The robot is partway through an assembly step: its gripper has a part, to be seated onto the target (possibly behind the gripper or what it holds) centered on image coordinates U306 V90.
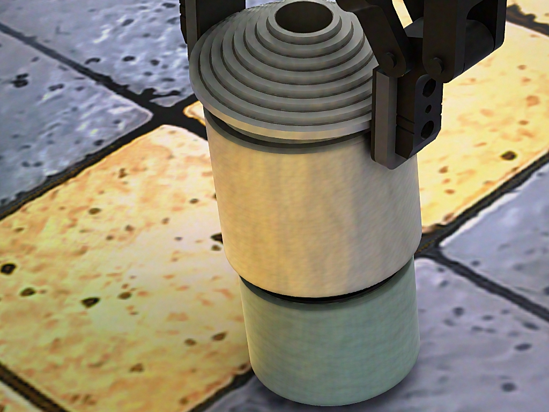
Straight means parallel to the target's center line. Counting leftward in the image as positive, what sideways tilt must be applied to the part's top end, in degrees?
5°
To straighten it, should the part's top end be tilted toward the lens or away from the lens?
Away from the lens, 3 degrees.
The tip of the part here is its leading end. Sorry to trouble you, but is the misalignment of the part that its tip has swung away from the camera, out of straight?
Yes
